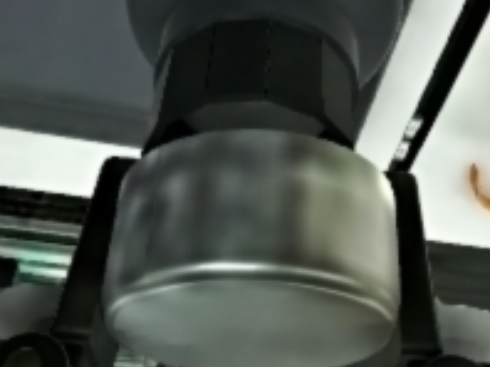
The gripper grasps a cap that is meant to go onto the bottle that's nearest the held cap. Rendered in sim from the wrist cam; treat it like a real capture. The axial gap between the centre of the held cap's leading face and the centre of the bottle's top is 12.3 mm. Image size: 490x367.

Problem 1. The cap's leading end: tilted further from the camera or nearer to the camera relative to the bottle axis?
Nearer
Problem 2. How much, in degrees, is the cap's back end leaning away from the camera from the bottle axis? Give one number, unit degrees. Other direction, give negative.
+9
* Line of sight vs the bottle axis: 50°
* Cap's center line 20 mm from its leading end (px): (253, 310)
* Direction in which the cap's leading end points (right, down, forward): [0.00, -0.79, 0.62]
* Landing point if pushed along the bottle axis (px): (261, 153)
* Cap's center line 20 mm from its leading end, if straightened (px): (251, 302)
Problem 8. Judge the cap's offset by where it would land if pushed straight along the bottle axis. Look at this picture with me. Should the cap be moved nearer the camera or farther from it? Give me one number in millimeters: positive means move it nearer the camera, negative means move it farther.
-5.3 mm
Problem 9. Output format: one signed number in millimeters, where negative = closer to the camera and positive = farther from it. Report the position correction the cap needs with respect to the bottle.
5.3
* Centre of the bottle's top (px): (249, 170)
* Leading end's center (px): (258, 204)
